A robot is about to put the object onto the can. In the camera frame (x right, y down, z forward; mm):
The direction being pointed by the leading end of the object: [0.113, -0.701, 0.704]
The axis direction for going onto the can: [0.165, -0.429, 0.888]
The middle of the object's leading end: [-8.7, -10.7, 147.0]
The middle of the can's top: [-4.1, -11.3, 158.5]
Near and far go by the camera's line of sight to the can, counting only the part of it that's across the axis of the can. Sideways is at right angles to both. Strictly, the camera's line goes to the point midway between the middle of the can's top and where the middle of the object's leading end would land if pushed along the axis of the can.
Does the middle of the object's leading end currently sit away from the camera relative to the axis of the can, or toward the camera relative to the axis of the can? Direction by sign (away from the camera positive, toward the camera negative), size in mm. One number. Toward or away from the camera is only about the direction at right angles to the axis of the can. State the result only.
-2.7
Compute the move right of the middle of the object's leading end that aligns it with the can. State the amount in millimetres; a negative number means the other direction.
+4.6
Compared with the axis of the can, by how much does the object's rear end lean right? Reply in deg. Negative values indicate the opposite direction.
+11
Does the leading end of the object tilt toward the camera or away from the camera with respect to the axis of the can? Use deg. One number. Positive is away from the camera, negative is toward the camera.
-16
